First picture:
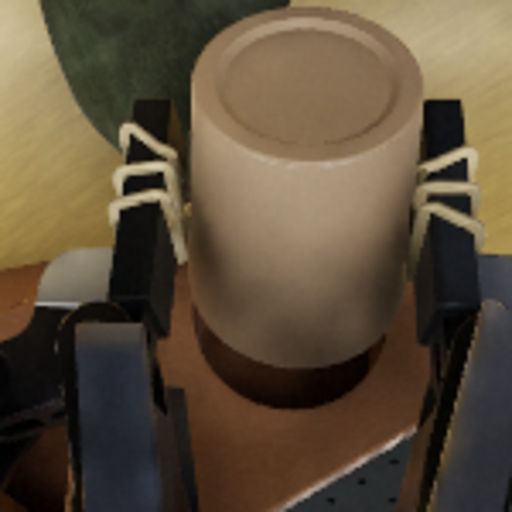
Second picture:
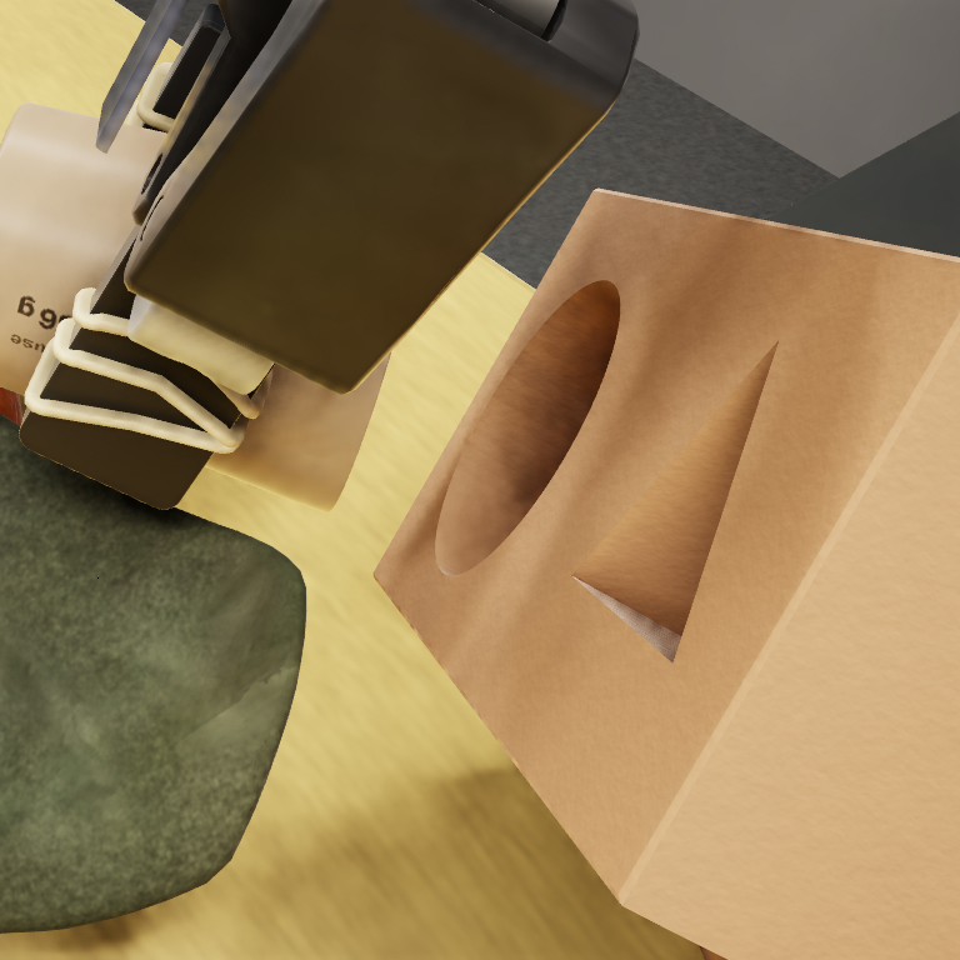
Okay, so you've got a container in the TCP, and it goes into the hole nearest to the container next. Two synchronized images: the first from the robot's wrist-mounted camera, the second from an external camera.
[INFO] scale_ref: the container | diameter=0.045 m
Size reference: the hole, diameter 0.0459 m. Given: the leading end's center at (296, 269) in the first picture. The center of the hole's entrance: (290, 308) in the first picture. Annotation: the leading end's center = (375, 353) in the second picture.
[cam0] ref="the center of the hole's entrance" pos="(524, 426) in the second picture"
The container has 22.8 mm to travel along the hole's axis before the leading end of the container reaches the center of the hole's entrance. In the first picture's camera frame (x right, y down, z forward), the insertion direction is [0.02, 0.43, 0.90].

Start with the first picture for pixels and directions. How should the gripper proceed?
Swing the container's tail end 3 degrees right and 14 degrees closer to the camera, pivoting on its leading end. Move the container 1.9 mm closer to the camera. Then slide it straight in.
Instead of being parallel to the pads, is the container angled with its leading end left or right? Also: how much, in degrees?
left, 2 degrees
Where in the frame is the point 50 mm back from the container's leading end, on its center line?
(306, 94)
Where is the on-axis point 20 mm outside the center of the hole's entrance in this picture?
(293, 282)
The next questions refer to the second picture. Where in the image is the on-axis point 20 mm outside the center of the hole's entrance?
(400, 355)
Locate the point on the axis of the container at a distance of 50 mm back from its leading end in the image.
(12, 242)
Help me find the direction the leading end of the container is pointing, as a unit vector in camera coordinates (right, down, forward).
[0.95, 0.28, 0.15]
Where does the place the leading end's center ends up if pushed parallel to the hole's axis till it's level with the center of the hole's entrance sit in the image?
(517, 433)
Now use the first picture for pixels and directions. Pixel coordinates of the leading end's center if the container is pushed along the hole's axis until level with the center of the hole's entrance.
(292, 301)
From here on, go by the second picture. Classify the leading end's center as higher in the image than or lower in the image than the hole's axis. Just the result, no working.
lower
